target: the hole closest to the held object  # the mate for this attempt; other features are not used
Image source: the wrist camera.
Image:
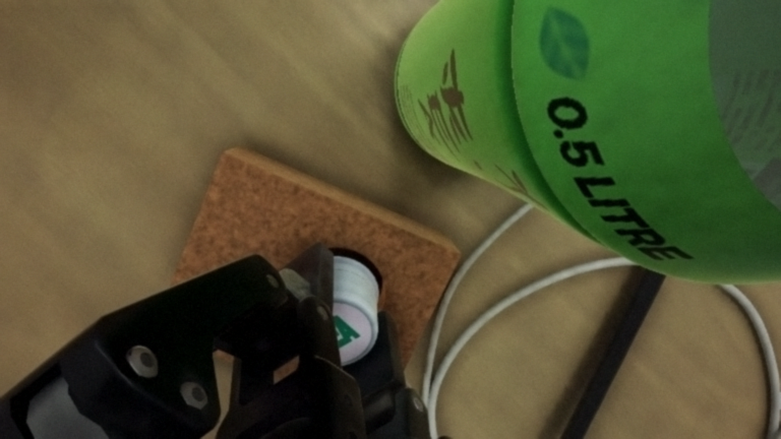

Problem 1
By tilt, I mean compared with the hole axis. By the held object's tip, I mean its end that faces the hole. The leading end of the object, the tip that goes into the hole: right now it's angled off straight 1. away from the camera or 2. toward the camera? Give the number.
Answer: 2
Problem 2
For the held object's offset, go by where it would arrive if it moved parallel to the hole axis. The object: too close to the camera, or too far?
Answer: Too close
